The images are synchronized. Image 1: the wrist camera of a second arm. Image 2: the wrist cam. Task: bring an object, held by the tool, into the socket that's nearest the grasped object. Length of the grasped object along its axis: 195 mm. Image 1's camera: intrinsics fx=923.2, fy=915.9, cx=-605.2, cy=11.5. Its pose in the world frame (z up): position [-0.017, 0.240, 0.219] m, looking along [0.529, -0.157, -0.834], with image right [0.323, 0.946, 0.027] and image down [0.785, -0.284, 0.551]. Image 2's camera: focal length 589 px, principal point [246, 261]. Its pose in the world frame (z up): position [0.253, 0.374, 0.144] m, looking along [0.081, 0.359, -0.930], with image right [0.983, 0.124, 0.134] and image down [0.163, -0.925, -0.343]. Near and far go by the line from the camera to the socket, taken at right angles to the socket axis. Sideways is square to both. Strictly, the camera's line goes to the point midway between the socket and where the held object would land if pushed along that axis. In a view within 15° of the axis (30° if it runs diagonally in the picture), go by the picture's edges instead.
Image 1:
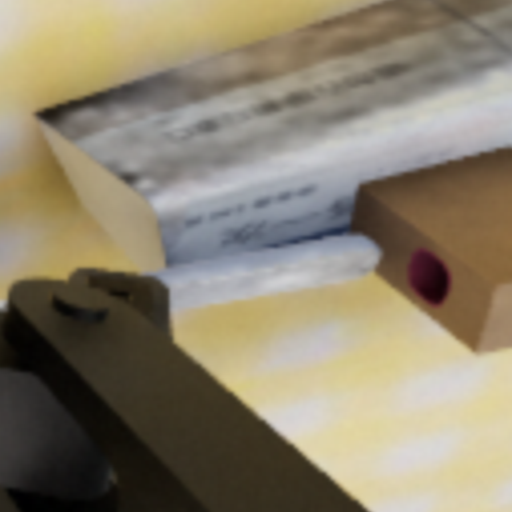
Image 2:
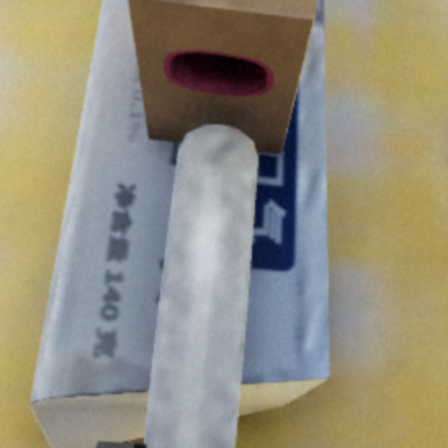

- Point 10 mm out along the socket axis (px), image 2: [212, 126]
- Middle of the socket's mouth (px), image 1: [428, 277]

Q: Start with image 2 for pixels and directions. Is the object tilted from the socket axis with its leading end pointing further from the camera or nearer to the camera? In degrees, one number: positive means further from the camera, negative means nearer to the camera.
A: -4.9

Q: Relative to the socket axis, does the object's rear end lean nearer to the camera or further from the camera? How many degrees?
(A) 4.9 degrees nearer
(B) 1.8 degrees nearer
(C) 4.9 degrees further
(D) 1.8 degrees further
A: C
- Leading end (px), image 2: [222, 126]
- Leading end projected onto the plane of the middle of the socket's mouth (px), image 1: [388, 250]
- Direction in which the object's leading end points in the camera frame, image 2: [0.10, -0.96, 0.28]
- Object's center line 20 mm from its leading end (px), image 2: [208, 231]
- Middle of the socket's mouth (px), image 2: [218, 74]
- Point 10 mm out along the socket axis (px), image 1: [385, 287]
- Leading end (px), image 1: [377, 252]

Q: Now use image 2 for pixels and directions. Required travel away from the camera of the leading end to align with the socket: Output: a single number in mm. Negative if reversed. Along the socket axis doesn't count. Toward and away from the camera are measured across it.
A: -11.0

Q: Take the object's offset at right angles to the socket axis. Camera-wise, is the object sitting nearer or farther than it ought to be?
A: farther
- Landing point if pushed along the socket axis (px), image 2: [223, 114]
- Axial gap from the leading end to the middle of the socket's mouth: 2.6 mm
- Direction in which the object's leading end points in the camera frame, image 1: [0.93, -0.26, -0.24]

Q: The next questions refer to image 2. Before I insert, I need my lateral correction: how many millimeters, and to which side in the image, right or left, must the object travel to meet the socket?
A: 1.7 mm, left

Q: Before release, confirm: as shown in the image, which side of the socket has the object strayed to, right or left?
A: Right
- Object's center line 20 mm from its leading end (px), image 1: [290, 266]
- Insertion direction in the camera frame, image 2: [0.09, -0.93, 0.36]

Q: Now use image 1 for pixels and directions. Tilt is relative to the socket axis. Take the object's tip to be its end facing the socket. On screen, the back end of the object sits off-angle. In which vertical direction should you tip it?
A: Down

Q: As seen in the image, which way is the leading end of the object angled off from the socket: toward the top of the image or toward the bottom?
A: bottom
